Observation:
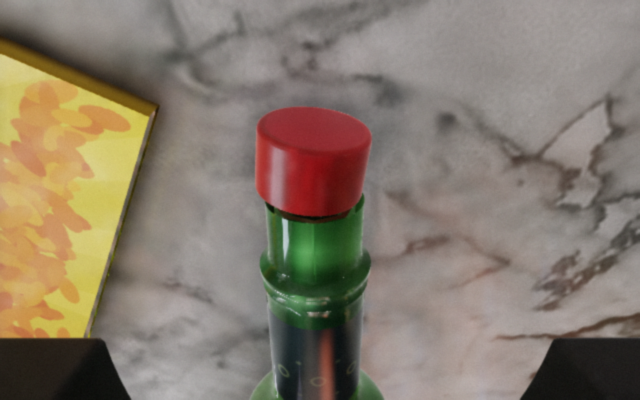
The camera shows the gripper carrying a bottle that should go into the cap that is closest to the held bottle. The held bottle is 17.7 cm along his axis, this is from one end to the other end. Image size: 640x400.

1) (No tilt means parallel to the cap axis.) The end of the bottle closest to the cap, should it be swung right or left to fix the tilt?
It should be swung right.

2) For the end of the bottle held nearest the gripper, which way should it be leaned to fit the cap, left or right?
left

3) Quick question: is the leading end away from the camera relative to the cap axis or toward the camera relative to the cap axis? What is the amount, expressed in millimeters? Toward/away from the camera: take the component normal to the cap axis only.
0 mm

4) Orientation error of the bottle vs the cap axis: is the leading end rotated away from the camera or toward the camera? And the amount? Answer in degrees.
Away, 4°

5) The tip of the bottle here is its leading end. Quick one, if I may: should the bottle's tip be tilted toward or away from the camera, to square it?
Toward

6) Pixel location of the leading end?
(314, 197)

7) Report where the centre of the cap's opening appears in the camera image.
(309, 185)

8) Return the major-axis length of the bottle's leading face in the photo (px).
99 px

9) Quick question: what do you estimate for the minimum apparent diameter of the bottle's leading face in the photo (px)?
48 px

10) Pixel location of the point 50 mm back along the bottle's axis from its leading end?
(316, 352)

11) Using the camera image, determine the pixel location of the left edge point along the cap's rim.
(257, 179)

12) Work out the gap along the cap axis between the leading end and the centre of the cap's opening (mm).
3 mm

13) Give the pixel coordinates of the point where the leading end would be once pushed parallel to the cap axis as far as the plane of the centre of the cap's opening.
(316, 185)
